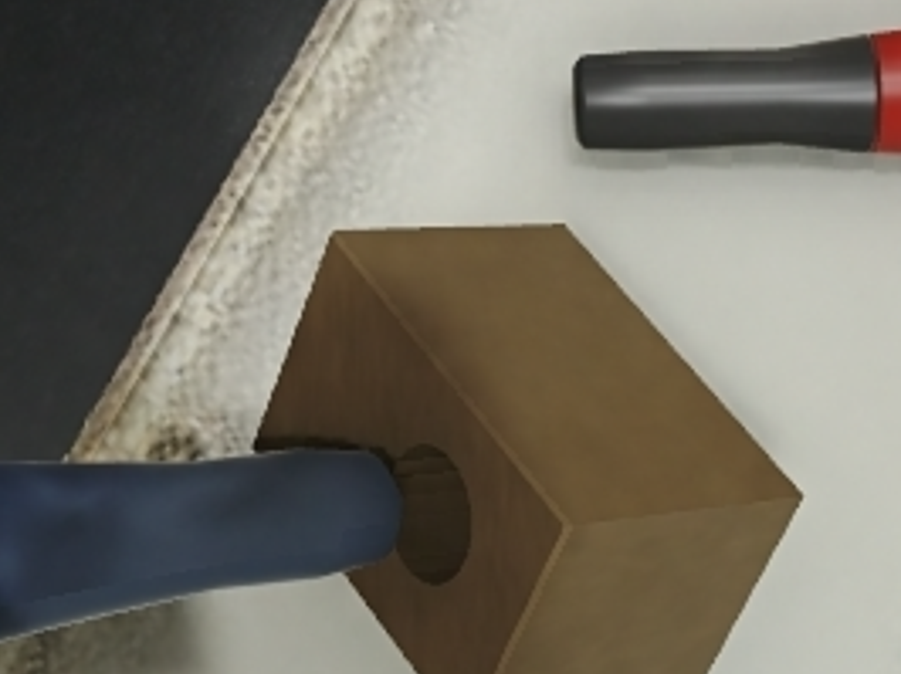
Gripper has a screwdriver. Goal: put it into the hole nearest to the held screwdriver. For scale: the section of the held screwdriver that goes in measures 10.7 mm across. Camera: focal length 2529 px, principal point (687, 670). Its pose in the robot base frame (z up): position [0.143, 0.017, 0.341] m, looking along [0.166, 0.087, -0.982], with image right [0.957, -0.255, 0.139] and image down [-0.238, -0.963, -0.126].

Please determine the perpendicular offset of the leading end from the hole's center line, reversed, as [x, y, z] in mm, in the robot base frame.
[1.3, -1.8, 2.1]
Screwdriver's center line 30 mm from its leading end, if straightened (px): (65, 541)
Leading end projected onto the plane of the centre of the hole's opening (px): (407, 502)
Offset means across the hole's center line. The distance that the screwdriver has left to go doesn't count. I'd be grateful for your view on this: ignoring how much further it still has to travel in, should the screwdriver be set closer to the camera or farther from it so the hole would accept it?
closer
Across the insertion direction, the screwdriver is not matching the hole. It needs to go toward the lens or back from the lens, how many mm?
Toward the lens, 3 mm.
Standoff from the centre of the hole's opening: 2 mm
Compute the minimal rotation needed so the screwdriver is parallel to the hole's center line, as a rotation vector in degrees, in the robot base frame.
[0, 2, 0]
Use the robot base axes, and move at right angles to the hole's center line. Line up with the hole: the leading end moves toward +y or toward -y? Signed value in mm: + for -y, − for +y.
2
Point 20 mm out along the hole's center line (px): (222, 539)
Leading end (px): (388, 504)
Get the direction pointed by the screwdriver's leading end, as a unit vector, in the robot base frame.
[0.87, 0.00, -0.50]
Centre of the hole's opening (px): (428, 515)
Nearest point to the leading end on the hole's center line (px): (409, 517)
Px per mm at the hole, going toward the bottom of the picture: 12.0
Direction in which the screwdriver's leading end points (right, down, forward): [0.76, -0.14, 0.63]
